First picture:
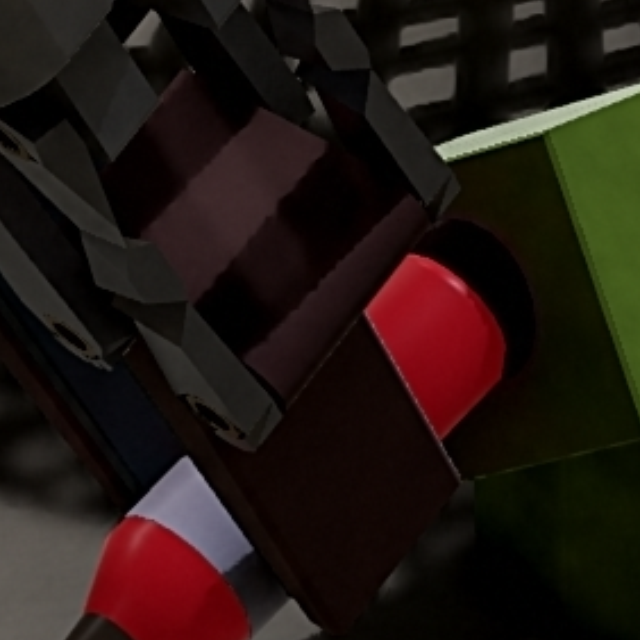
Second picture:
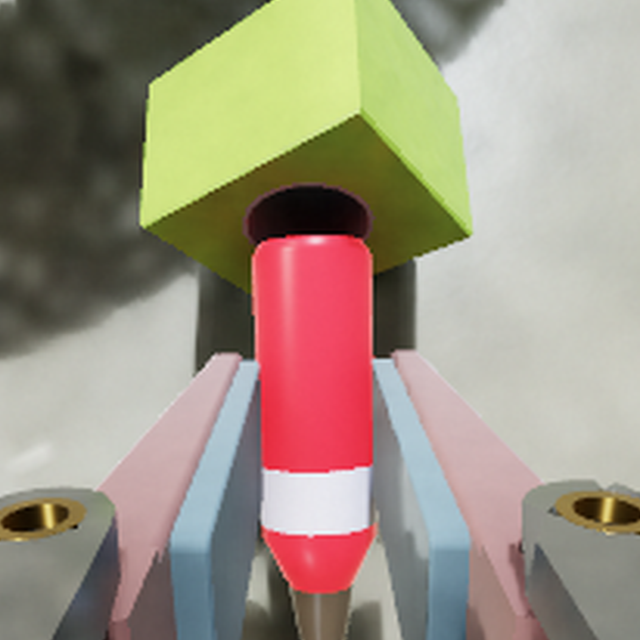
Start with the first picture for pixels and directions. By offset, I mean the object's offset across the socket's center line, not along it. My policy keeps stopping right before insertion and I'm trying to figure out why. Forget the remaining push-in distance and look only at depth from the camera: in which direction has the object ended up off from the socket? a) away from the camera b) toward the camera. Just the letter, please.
b
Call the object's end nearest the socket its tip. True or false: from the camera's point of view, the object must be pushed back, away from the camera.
True
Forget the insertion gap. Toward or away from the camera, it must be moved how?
Away from the camera
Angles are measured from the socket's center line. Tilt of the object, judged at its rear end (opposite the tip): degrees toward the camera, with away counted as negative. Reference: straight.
-18°
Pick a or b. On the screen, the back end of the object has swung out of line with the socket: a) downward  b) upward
a
